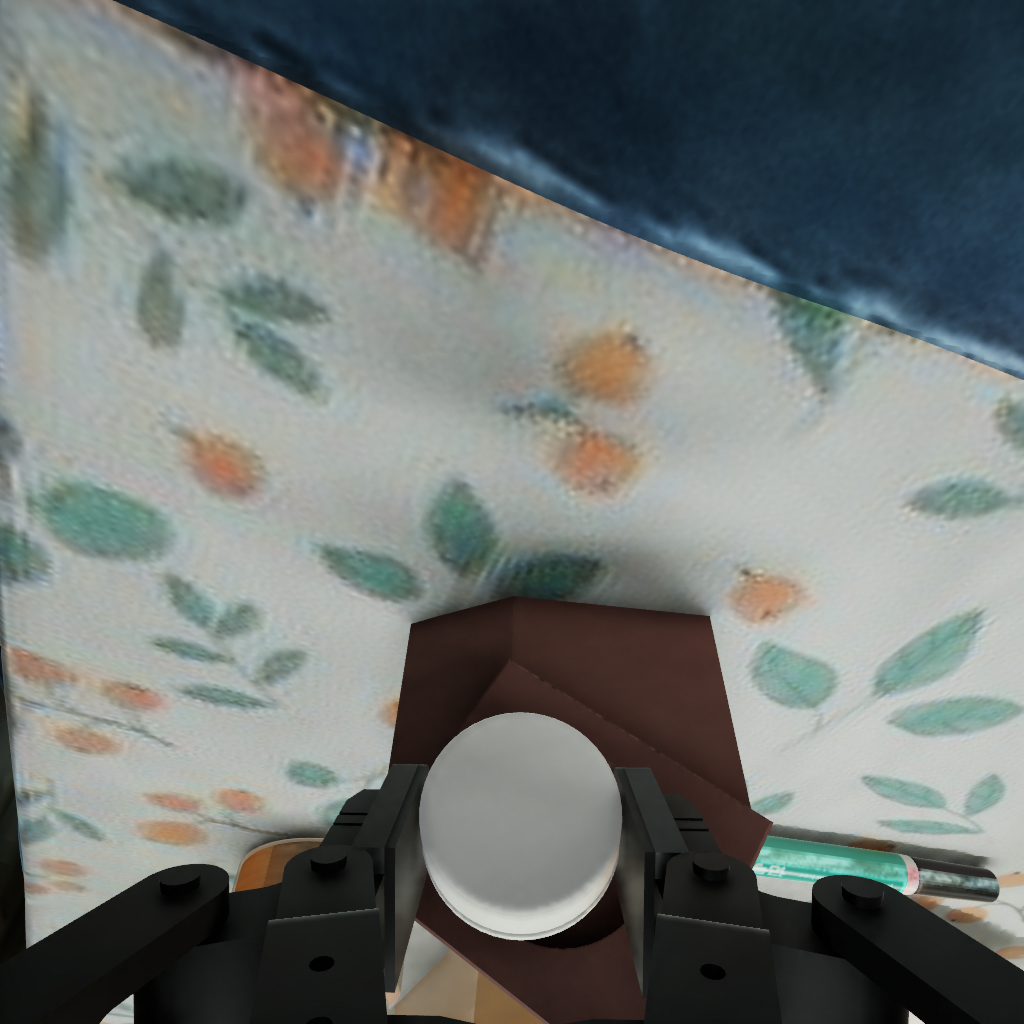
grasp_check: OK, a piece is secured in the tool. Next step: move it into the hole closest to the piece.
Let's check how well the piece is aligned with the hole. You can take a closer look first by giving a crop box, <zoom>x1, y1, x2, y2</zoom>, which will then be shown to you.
<zoom>360, 624, 760, 1024</zoom>
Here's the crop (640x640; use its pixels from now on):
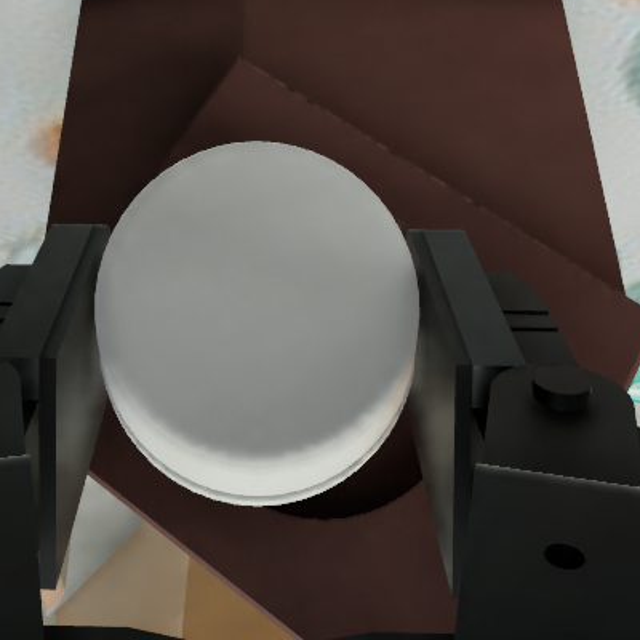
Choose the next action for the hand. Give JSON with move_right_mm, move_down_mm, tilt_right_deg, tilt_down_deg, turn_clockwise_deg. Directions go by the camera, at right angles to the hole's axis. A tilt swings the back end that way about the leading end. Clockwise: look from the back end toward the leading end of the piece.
{"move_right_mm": 7.7, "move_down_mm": -3.5, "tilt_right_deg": -1, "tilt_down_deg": 7, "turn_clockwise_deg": 0}
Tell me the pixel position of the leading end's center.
(257, 329)
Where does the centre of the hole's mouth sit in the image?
(318, 345)
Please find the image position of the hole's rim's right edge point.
(471, 343)
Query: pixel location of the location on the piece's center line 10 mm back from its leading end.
(256, 302)
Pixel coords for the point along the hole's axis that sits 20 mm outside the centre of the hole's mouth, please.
(320, 316)
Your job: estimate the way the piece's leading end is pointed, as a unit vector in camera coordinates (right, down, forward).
[0.02, 0.64, 0.77]
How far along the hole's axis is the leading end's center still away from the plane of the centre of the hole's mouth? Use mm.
Hard to tell when looking along the axis: about 15 to 35 mm. A side view would settle it.
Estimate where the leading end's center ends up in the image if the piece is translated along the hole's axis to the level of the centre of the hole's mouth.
(264, 372)
